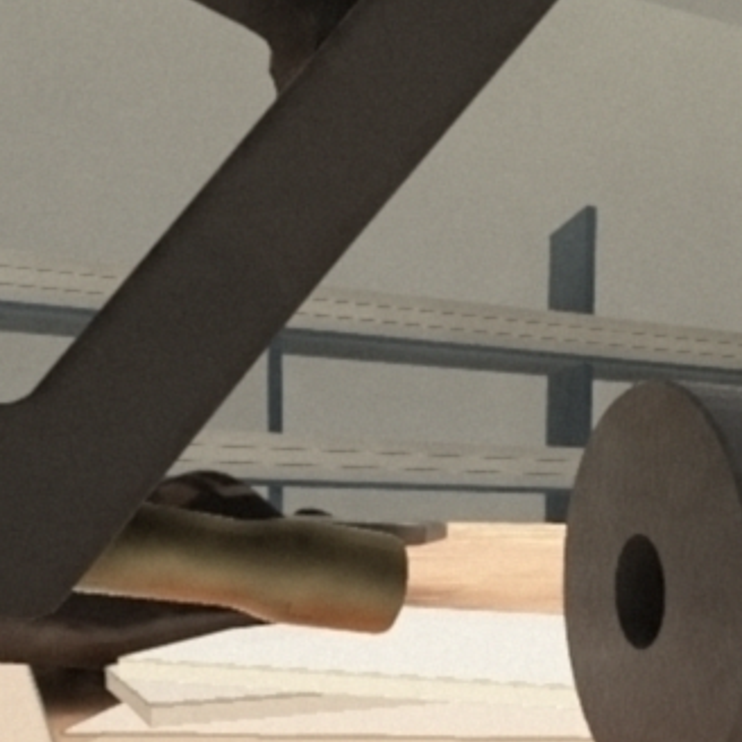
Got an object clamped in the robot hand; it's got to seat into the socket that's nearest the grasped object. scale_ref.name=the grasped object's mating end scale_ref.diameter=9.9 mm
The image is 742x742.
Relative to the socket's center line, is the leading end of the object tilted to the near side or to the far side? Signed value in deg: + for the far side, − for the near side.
9

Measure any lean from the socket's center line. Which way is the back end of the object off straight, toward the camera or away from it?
Toward the camera, by 9°.

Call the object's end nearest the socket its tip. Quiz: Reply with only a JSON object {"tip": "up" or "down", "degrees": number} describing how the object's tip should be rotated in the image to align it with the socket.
{"tip": "up", "degrees": 9}

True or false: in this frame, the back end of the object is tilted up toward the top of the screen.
True

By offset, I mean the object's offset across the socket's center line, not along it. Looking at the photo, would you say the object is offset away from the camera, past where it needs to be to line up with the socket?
Yes

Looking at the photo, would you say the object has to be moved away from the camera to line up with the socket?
No

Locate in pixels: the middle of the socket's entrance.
(638,591)

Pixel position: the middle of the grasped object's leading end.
(391,586)

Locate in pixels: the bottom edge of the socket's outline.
(640,650)

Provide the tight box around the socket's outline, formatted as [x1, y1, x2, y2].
[614, 533, 665, 650]

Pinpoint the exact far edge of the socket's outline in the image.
(614,592)

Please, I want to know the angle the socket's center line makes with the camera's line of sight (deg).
64

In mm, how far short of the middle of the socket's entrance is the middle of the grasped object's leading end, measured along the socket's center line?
24.0 mm

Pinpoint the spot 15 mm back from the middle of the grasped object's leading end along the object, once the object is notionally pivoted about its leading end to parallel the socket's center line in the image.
(220,589)

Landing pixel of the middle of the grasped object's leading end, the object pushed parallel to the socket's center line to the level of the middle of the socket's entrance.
(614,580)

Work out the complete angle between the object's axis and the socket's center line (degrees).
13
